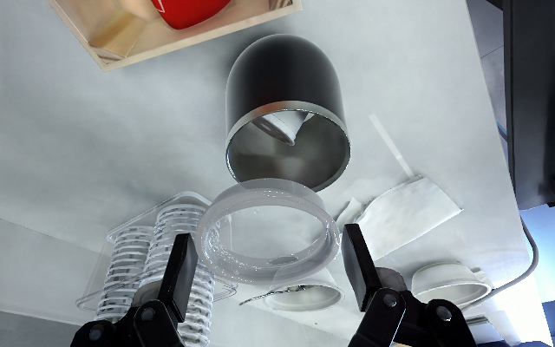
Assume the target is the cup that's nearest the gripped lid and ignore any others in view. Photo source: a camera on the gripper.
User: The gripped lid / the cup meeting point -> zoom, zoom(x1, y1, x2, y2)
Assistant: zoom(160, 100, 400, 340)
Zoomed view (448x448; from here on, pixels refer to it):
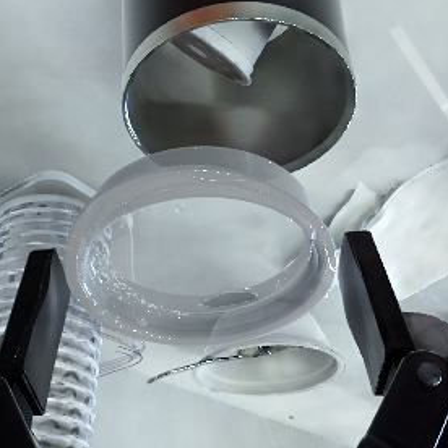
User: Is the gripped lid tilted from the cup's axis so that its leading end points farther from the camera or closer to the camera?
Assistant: farther
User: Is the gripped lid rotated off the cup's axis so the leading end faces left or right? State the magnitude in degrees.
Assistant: left, 0.7°
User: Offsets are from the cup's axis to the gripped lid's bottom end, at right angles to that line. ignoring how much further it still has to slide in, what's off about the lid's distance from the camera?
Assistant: it's too far
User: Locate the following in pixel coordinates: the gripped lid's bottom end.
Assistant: (202, 231)
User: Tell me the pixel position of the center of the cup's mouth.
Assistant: (239, 114)
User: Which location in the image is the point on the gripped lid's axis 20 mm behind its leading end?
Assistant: (204, 285)
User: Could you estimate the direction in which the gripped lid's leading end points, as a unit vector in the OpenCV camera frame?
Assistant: [-0.04, -0.64, 0.77]
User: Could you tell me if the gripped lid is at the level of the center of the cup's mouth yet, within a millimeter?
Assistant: no
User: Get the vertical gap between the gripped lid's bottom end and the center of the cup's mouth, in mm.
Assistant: 35 mm
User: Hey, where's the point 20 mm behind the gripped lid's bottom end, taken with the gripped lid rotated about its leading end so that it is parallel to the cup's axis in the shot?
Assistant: (203, 290)
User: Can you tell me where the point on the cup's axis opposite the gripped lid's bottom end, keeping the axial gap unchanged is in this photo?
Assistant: (246, 199)
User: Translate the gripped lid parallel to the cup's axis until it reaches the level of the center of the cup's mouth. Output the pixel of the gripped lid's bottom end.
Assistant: (201, 147)
